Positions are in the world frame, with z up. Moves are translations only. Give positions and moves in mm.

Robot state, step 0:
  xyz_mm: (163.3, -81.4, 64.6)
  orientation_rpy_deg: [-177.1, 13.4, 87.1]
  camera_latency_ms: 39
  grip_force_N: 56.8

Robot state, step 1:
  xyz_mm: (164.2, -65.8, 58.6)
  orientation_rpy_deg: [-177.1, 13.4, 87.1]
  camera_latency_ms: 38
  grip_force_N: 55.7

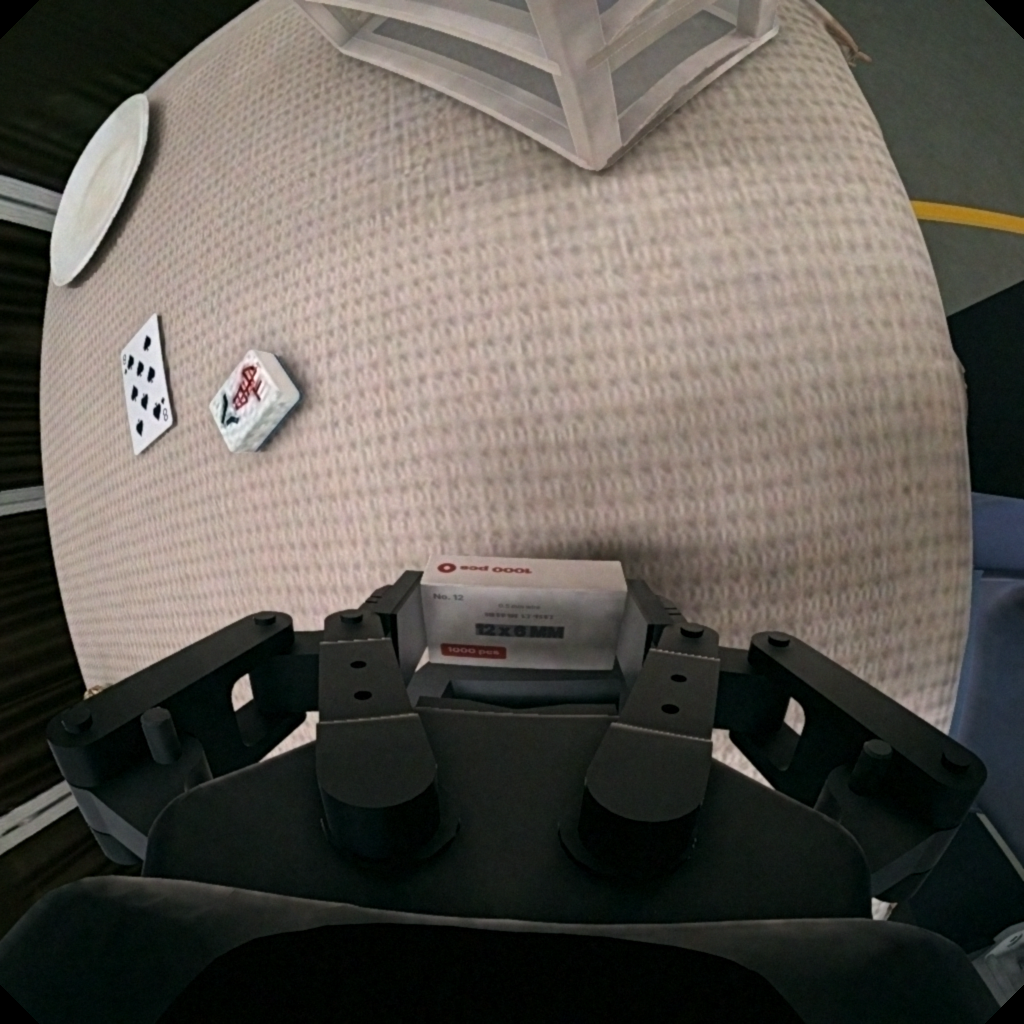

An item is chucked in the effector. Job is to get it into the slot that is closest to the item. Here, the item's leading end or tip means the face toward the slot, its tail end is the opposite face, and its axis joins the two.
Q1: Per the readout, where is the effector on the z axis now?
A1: 58.6
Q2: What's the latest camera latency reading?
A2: 38 ms
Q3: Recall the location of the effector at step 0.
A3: (163.3, -81.4, 64.6)
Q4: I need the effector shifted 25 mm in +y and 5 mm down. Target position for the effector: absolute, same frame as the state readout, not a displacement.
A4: (164.2, -40.8, 53.6)
